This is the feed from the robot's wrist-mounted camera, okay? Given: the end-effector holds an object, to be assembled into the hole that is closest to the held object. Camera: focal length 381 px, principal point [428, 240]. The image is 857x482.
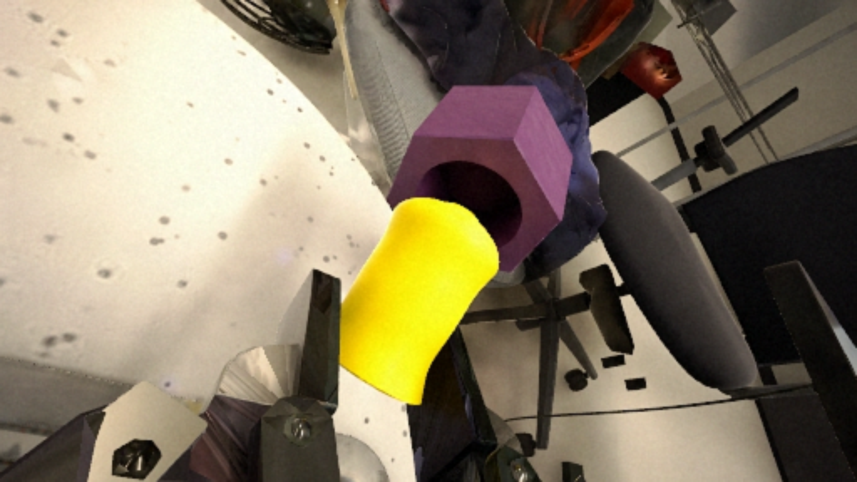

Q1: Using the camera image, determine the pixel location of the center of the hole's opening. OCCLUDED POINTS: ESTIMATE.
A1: [466, 210]
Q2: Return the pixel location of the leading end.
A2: [463, 211]
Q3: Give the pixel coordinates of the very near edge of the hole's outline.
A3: [487, 167]
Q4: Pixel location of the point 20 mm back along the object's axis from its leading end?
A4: [425, 270]
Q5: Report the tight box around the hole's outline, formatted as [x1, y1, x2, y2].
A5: [415, 160, 522, 251]
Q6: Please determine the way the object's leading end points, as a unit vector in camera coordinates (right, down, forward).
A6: [0.53, -0.82, 0.19]
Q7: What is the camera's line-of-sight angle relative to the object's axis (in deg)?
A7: 73
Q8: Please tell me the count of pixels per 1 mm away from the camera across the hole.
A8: 2.4
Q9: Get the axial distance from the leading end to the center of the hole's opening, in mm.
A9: 10.9
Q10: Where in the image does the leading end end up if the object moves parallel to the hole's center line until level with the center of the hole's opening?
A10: [473, 190]
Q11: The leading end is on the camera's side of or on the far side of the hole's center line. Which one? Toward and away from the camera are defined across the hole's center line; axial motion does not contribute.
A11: Camera's side
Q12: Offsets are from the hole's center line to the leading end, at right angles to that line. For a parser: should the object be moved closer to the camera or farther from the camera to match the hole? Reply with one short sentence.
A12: It should be moved farther from the camera.
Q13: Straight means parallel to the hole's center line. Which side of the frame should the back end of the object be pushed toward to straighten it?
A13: Right
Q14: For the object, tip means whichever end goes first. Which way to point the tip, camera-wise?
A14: Away from the camera.
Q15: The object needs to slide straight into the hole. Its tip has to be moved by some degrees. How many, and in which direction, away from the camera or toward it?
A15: 33 degrees, away from the camera.
